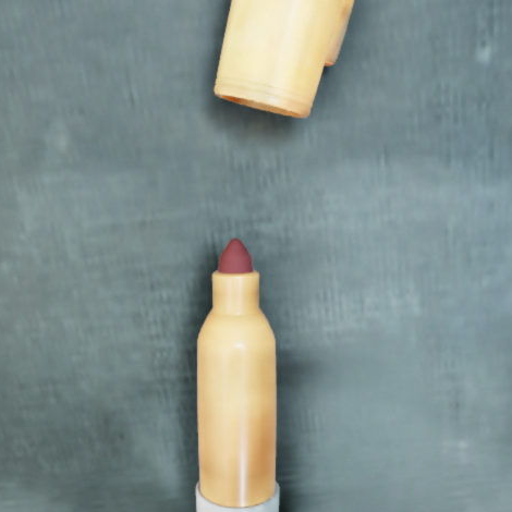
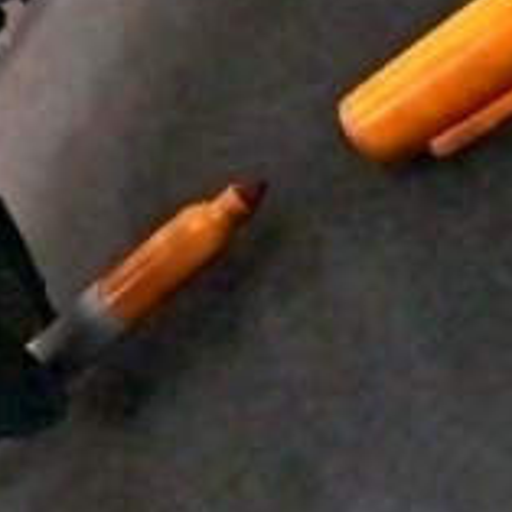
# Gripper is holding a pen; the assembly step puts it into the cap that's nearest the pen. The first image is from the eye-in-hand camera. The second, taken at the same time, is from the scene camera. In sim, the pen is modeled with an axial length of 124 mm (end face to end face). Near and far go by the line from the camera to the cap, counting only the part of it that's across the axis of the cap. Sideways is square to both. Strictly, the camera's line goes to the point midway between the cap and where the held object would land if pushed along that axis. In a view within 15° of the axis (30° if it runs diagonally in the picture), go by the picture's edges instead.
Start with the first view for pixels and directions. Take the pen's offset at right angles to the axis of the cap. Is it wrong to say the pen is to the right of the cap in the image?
No

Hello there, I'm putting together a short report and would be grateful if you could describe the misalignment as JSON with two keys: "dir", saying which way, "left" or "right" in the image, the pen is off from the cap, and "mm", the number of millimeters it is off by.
{"dir": "right", "mm": 1}

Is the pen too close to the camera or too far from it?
Too close

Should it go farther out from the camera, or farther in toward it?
Farther out from the camera, 5 mm.

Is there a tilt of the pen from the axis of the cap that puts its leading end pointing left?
yes

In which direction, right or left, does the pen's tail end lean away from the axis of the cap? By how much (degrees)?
right, 14°

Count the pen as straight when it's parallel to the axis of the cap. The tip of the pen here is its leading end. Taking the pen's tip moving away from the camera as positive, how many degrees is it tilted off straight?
5°

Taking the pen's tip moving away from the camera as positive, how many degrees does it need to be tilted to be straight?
-5°
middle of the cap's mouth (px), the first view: (260, 106)
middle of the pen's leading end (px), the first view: (235, 237)
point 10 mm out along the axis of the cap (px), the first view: (242, 181)
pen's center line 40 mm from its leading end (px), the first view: (237, 505)
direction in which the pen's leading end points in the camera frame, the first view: [-0.01, -0.98, -0.22]
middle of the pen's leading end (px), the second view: (265, 180)
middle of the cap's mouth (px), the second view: (367, 133)
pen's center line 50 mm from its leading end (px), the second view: (77, 340)
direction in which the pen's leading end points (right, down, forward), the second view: [0.63, -0.61, -0.48]
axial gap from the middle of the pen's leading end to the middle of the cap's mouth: 17 mm
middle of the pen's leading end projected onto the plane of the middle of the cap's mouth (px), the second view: (347, 122)
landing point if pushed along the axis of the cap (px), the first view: (268, 105)

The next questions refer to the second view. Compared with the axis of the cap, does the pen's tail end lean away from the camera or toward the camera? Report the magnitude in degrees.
toward, 14°

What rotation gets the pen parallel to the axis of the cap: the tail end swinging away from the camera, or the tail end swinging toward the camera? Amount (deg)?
away, 14°

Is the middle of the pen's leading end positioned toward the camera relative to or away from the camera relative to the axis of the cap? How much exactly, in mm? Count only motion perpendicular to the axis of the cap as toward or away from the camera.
toward, 4 mm

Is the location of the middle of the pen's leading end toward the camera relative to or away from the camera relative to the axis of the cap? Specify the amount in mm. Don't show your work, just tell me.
toward, 4 mm
